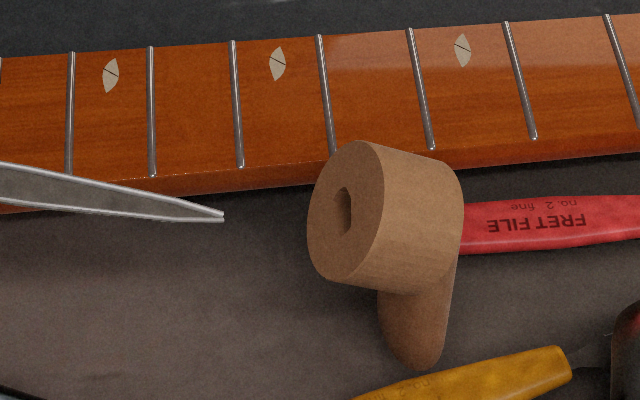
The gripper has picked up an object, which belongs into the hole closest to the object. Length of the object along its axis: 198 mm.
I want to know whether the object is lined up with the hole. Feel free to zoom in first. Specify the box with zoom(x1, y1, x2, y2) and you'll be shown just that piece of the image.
zoom(30, 10, 420, 400)
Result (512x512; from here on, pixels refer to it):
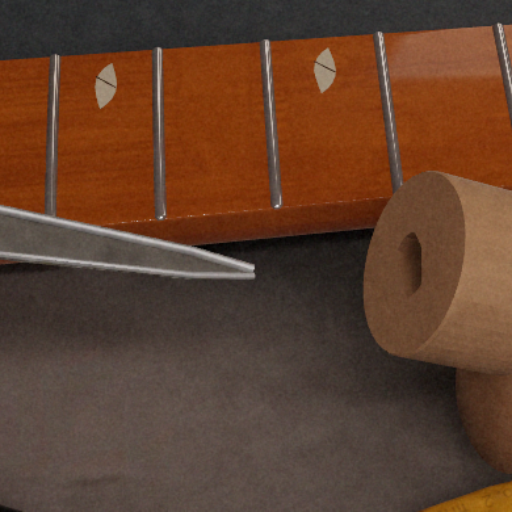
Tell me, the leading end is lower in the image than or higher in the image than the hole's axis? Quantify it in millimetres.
lower, 7.6 mm
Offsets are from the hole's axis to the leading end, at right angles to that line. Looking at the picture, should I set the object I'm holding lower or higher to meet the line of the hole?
higher
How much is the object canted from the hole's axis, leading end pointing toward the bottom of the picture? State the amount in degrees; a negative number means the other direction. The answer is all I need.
-2.4
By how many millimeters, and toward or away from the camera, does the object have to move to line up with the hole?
4.0 mm away from the camera.
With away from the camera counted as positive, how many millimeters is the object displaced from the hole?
-4.0 mm
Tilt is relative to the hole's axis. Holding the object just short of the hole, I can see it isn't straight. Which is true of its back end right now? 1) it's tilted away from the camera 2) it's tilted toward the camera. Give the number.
1
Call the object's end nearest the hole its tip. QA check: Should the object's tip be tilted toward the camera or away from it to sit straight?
The tip should be tilted 2.1° away from the camera.
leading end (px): (253, 272)
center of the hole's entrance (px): (411, 262)
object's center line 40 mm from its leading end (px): (19, 232)
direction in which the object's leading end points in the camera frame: [0.87, 0.16, 0.46]
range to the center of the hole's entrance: 27.9 cm
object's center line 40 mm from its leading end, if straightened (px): (24, 223)
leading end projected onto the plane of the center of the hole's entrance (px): (413, 306)
